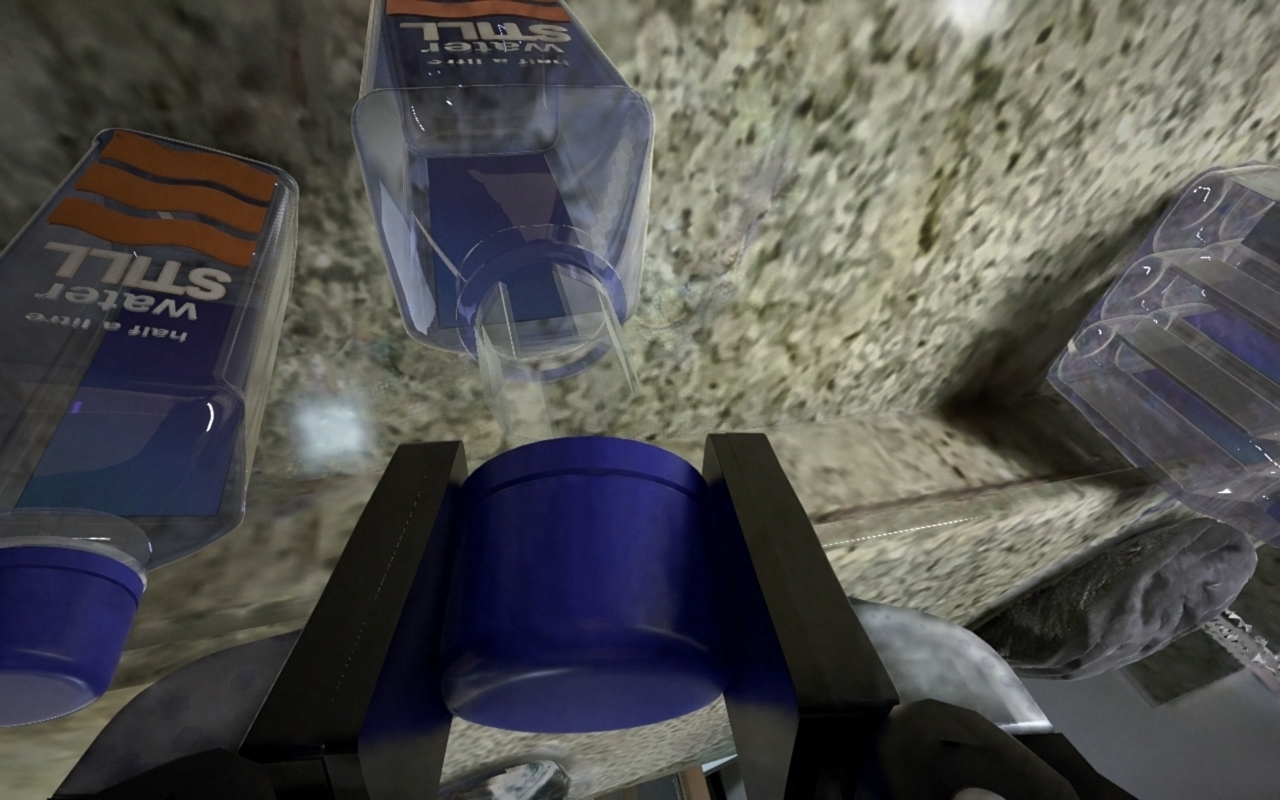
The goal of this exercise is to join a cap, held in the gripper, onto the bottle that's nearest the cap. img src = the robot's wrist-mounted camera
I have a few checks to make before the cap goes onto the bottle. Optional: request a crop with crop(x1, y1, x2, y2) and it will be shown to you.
crop(160, 190, 770, 800)
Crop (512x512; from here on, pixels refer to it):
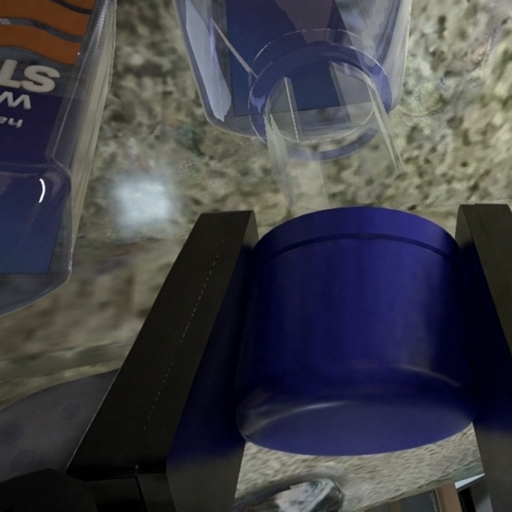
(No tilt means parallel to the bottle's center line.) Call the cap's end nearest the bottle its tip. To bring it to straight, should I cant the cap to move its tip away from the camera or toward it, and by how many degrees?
Tip away from the camera, 2°
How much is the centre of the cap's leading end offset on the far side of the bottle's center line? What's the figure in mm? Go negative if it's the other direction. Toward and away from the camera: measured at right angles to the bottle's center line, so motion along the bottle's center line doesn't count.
-6.0
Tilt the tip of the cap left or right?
Left
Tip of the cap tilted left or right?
Right
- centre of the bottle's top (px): [341, 173]
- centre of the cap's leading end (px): [357, 269]
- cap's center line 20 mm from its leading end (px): [358, 411]
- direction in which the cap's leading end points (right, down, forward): [-0.07, -0.76, 0.65]
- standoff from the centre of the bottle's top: 26.0 mm
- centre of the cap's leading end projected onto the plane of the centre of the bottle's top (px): [327, 154]
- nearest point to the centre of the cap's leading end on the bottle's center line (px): [373, 286]
